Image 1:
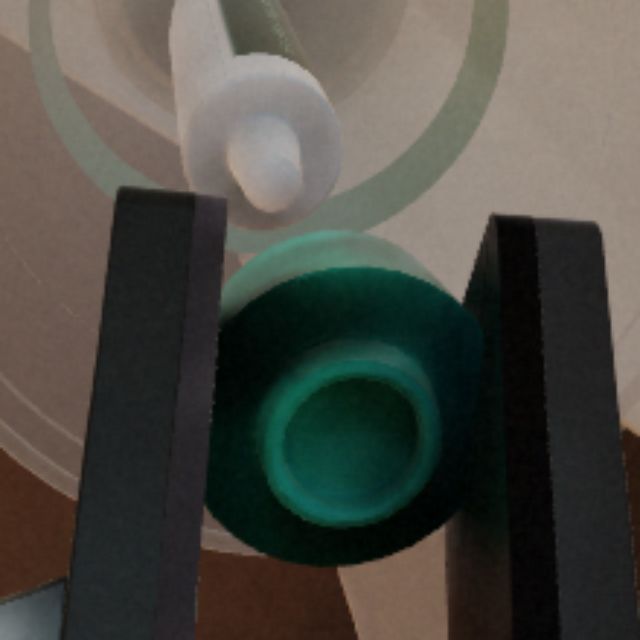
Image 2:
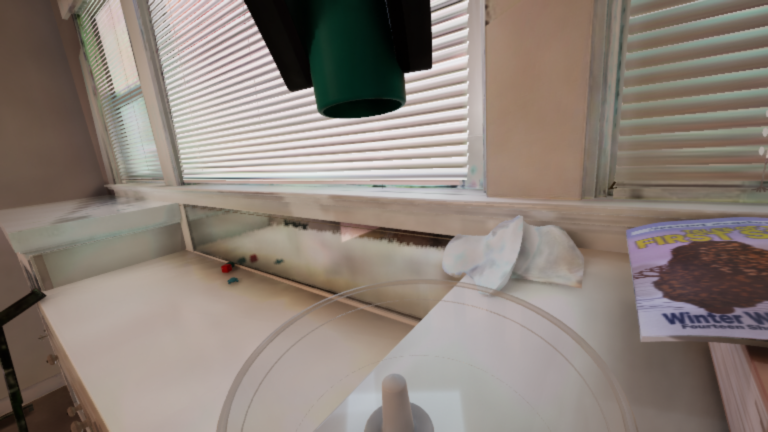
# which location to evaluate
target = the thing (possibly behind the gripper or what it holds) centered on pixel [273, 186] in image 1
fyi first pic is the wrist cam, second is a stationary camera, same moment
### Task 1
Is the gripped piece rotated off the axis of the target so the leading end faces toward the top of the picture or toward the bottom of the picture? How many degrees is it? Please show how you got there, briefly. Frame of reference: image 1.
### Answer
Leading end at x=323, y=348
20 mm back along its center line: x=344, y=416
If it were straight, that would be at x=356, y=454
The difference has a component of 38.6 px toward the top of the picture
At about 16.0 px/mm, that's 38.6 / 16.0 = 2.4 mm
Its tail end leans asin(2.4 / 20) = 7° that way, so its leading end points toward the bottom of the picture
=> Down, 7 degrees

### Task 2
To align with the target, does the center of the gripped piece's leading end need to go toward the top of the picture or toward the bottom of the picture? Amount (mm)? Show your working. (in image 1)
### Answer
Leading end at x=323, y=348, target at x=273, y=186
Gap along the axis ≈ 62.4 mm
Pushed straight on, it lands at x=262, y=150
Its miss has a component of 36.4 px toward the top of the picture
Scale that way ≈ 9.6 px/mm
Offset = 36.4 / 9.6 = 3.8 mm
=> Down, 3.8 mm

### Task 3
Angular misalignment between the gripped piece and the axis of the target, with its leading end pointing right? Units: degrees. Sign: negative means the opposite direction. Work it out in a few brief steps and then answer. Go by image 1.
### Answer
Leading end at x=323, y=348
20 mm back along its center line: x=344, y=416
If it were straight, that would be at x=356, y=454
The difference has a component of 11.9 px left
At about 16.28 px/mm, that's 11.9 / 16.28 = 0.7 mm
Its tail end leans asin(0.7 / 20) = 2° that way, so its leading end points right
=> 2

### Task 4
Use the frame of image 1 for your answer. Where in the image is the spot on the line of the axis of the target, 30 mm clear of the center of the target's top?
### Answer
x=299, y=270

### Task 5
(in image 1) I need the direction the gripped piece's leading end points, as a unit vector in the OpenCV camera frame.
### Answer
[-0.11, 0.06, 0.99]

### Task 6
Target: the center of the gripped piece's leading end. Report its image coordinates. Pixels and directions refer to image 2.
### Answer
x=363, y=109

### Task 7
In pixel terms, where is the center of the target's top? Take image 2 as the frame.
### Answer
x=393, y=377

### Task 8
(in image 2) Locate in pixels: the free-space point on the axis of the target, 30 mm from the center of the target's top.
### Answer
x=382, y=262

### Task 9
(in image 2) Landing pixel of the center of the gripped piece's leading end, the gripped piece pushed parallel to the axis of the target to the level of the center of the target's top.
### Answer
x=388, y=366
